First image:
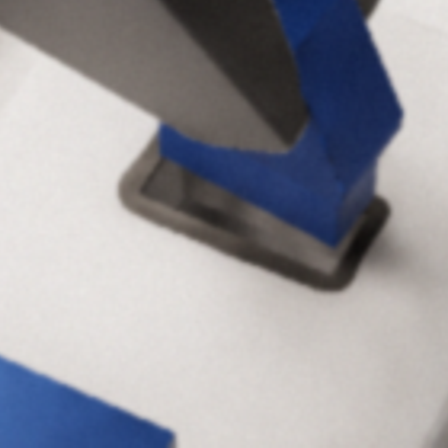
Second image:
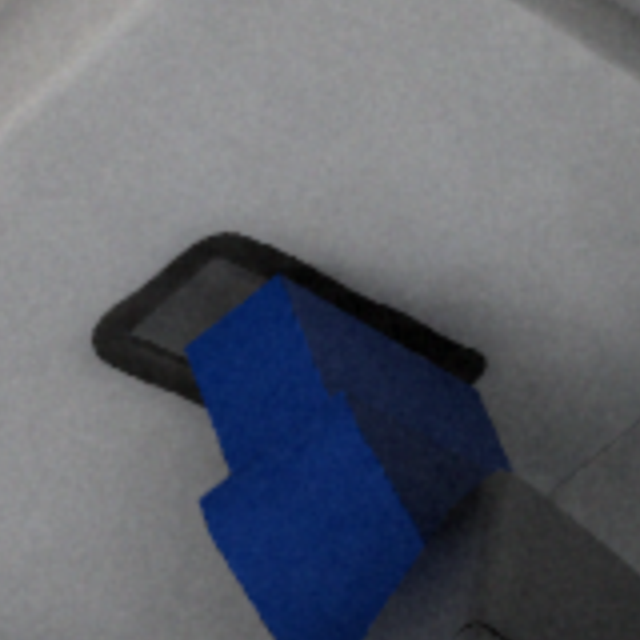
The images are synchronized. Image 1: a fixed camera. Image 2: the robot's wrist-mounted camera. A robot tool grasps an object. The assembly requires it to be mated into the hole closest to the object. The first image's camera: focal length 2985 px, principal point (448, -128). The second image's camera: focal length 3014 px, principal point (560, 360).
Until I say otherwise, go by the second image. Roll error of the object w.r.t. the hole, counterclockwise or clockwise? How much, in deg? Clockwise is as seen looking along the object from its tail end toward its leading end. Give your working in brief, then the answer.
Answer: Across its leading end, its midline runs from (290, 405) to (382, 334)
Matched to the hole, that would run from (293, 407) to (379, 332)
So it's rolled about 5° clockwise
=> 5 degrees clockwise
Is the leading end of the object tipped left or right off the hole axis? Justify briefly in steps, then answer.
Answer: Leading end at (336, 370)
10 mm back along its center line: (394, 512)
If it were straight, that would be at (386, 512)
The difference has a component of 6.6 px right
At about 19.08 px/mm, that's 6.6 / 19.08 = 0.3 mm
Its tail end leans asin(0.3 / 10) = 2° that way, so its leading end points left
=> Left
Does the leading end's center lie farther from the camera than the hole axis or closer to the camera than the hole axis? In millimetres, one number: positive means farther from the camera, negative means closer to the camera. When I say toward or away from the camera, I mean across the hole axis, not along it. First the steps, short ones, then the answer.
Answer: The second image: leading end at (336, 370), hole at (294, 355)
The first image: leading end at (267, 173), hole at (253, 202)
Let g be the gap along the axis, d the offset away from the second image's camera, and s the offset to the right in the second image
s ≈ 1.9 mm
In the second image it looks 1.5 mm out along the axis: 0.78 g + 0.62 d = 1.5
In the first image it looks 2.4 mm out along the axis: 0.55 g - 0.75 d + 0.37 s = 2.4
Solving: g = 2.4 mm, d = -0.5 mm
=> -0.5
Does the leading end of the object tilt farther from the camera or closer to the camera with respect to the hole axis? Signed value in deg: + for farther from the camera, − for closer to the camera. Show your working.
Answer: If it were straight, the object would be seen about 52° from end-on
It's seen about 54° from end-on
Its tail end leans 54 - 52 = 2° farther from the camera, so its leading end points closer to the camera
=> -2
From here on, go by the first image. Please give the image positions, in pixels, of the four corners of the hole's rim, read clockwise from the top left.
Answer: (177, 131), (370, 211), (331, 276), (136, 194)
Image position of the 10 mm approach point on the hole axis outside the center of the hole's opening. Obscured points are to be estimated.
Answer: (248, 138)
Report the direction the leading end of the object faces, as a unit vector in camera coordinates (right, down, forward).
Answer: [-0.05, 0.63, 0.77]
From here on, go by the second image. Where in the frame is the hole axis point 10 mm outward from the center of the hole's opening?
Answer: (343, 495)
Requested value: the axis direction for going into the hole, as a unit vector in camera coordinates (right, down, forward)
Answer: [-0.31, -0.74, 0.59]
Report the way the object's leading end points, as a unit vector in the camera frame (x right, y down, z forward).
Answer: [-0.35, -0.75, 0.57]
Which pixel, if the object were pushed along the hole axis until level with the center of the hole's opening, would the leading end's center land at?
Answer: (324, 338)
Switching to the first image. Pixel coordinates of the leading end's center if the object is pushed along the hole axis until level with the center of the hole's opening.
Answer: (268, 188)
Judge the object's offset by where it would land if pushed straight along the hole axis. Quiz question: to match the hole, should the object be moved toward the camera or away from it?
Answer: Toward it
